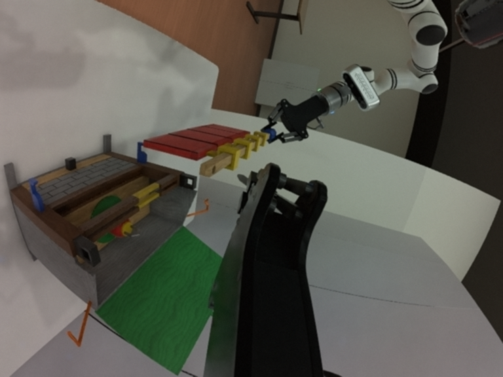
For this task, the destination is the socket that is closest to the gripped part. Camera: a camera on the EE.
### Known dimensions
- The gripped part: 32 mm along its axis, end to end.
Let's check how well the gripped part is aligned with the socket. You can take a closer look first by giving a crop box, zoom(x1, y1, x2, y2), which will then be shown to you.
zoom(170, 120, 270, 220)
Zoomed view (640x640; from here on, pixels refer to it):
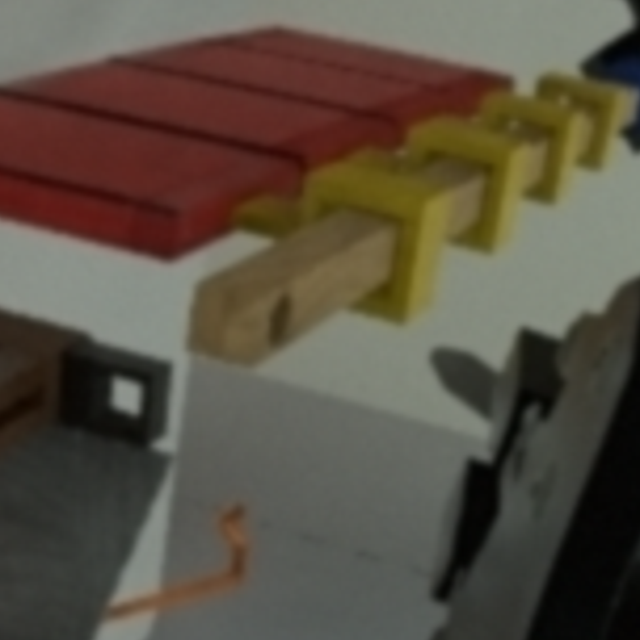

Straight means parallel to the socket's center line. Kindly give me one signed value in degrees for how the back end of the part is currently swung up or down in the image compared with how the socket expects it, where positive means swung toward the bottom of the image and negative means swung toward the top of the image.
+19°

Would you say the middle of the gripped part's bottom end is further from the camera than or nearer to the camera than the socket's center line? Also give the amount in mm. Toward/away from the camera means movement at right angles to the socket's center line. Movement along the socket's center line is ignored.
1.8 mm nearer

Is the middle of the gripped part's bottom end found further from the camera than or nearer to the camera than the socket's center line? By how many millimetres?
1.8 mm nearer

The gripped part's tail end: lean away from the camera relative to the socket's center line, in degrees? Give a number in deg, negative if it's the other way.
-18

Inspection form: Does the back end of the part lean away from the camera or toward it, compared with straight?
The back end leans 18° toward the camera.
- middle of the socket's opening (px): (279, 320)
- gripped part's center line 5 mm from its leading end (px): (463, 375)
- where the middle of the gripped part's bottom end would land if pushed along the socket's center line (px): (276, 312)
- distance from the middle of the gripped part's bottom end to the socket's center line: 2.0 mm
